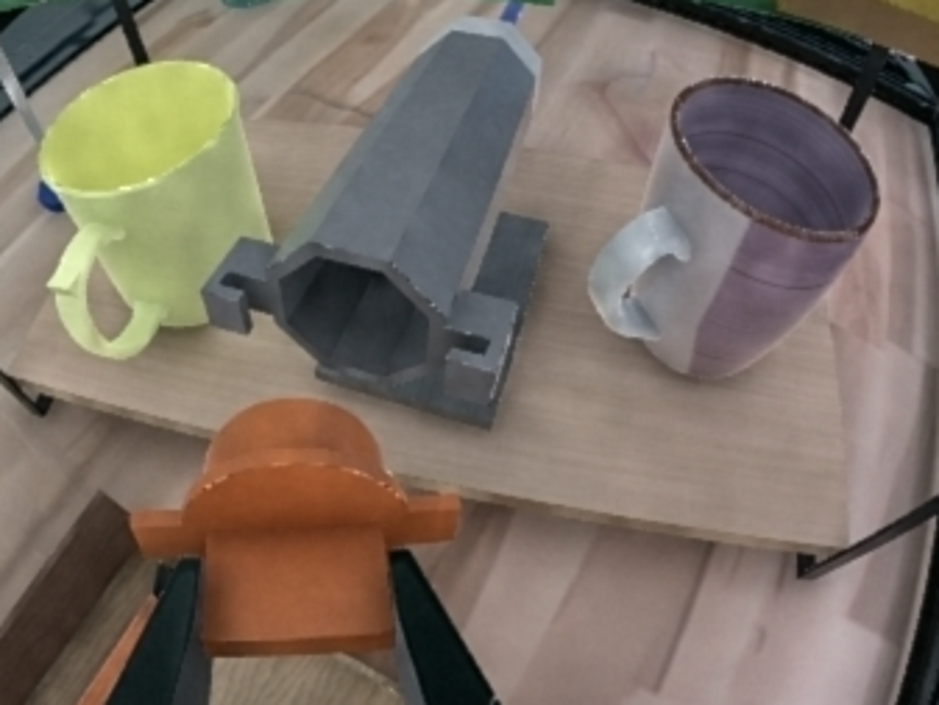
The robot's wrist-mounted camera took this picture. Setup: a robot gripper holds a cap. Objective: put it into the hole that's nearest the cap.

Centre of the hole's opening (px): (352, 321)
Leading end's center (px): (293, 454)
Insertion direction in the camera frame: [0.40, -0.72, 0.57]
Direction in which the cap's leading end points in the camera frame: [-0.05, -0.63, 0.78]
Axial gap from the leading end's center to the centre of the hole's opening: 41 mm
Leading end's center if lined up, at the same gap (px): (284, 450)
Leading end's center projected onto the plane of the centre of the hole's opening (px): (361, 324)

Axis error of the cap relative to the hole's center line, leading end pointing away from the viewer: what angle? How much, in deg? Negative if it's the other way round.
20

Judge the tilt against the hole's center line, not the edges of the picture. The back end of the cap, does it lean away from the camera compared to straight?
No

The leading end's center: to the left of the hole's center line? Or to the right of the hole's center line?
Right
